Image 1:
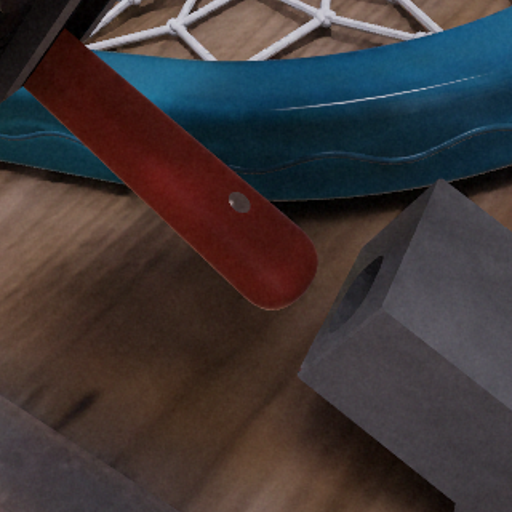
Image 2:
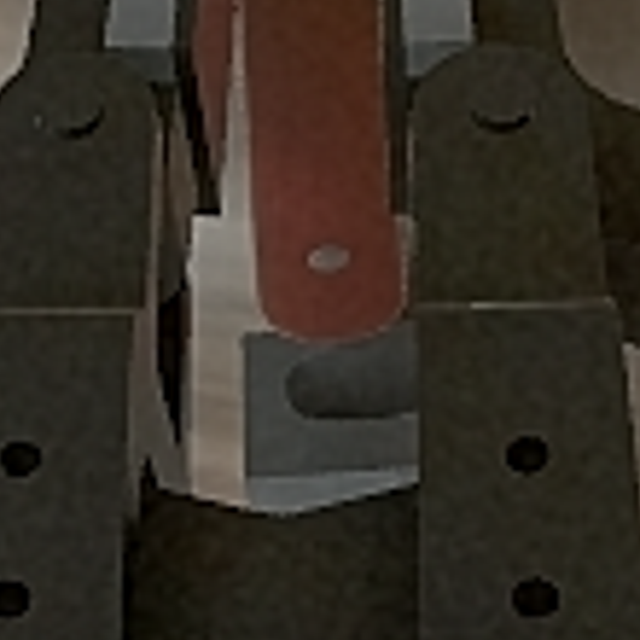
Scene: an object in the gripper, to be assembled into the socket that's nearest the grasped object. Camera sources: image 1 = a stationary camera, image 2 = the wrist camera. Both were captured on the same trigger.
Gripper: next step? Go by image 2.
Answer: Swing the object's rear end 5° to the far side, pivoting on its leading end. Move the object 2.6 mm right and 4.4 mm to the near side. Then push it straight in.
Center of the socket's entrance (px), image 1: [356, 293]
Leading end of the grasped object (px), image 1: [304, 290]
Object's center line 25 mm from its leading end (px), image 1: [197, 192]
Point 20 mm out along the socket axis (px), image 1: [263, 220]
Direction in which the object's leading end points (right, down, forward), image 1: [0.74, 0.68, -0.02]
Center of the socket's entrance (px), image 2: [362, 383]
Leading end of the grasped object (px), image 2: [333, 323]
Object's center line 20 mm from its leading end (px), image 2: [325, 218]
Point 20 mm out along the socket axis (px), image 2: [352, 275]
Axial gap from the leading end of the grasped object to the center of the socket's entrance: 6.9 mm
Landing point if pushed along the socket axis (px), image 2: [337, 358]
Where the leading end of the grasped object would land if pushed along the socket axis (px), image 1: [336, 315]
